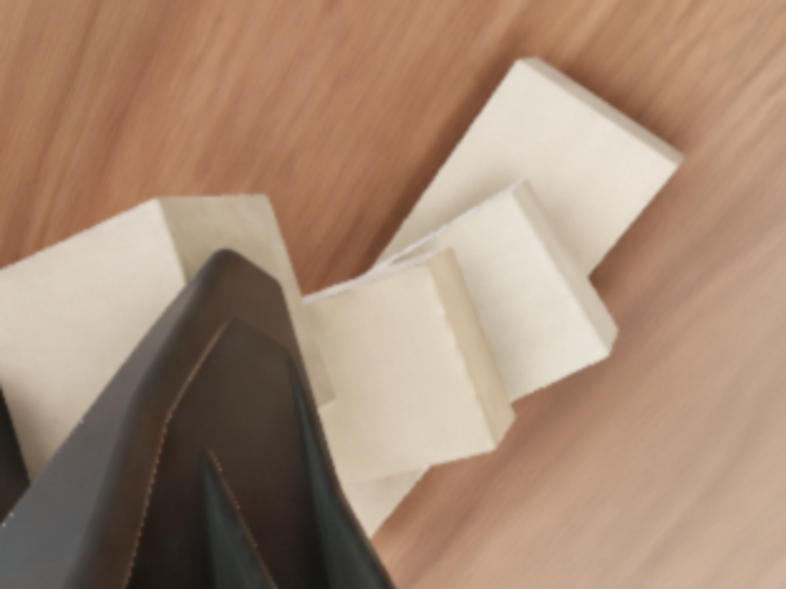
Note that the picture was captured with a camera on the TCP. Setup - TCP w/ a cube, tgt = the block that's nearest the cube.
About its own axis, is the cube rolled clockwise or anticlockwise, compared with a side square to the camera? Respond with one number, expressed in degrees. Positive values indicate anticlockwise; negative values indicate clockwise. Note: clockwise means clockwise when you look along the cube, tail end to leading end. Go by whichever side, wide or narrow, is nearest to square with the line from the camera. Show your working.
Across its leading end, its midline runs from (175, 233) to (242, 430)
Square to the camera, that would run from (180, 231) to (236, 431)
So it's rolled about 4° anticlockwise
=> 4
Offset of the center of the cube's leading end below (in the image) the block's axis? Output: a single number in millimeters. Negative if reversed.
-10.8
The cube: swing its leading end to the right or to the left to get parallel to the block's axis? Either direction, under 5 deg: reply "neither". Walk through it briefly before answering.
Leading end at (208, 331)
20 mm back along its center line: (131, 353)
If it were straight, that would be at (137, 371)
The difference has a component of 5.9 px to the left
At about 7.22 px/mm, that's 5.9 / 7.22 = 0.8 mm
Its tail end leans asin(0.8 / 20) = 2° that way, so its leading end points to the right
=> neither
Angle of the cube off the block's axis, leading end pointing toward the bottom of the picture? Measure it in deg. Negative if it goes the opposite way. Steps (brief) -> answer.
Leading end at (208, 331)
20 mm back along its center line: (131, 353)
If it were straight, that would be at (137, 371)
The difference has a component of 17.0 px toward the top of the picture
At about 7.81 px/mm, that's 17.0 / 7.81 = 2.2 mm
Its tail end leans asin(2.2 / 20) = 6° that way, so its leading end points toward the bottom of the picture
=> 6
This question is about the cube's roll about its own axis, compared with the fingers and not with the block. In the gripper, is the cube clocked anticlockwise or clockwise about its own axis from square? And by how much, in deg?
Anticlockwise, 1 deg
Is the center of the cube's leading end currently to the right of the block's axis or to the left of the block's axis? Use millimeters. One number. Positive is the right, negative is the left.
-17.3
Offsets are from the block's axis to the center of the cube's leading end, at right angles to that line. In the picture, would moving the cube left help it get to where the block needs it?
No
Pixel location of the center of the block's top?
(370, 384)
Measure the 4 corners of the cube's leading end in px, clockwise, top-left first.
(91, 269), (268, 193), (339, 401), (155, 456)
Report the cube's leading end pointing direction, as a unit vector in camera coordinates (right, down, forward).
[0.50, -0.17, 0.85]
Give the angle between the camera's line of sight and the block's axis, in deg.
25 deg
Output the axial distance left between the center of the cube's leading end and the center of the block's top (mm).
19.8 mm
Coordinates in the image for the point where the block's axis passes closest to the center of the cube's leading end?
(324, 426)
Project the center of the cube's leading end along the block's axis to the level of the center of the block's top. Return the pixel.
(265, 300)
